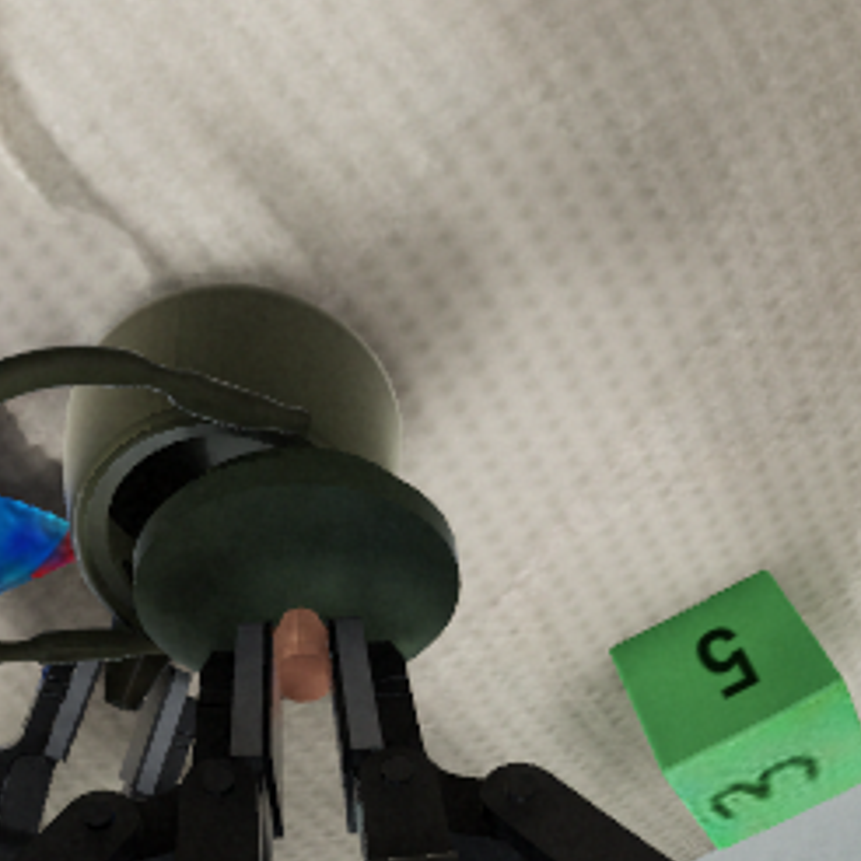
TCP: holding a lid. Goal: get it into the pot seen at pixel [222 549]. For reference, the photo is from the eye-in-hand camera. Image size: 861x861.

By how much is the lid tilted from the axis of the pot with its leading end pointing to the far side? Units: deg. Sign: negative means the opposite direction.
-13
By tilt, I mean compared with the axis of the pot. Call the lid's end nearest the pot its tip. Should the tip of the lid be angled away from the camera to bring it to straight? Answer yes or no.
yes
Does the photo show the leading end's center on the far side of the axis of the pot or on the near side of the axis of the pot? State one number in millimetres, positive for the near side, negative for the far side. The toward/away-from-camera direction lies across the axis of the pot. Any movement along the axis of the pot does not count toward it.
20.7
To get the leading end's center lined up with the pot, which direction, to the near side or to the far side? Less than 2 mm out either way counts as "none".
Far side
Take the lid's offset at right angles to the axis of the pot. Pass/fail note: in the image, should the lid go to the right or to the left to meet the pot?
To the left
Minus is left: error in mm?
16.3 mm
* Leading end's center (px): (294, 546)
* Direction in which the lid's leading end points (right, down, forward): [-0.12, -0.63, 0.77]
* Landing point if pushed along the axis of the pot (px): (293, 480)
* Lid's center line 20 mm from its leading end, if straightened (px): (296, 606)
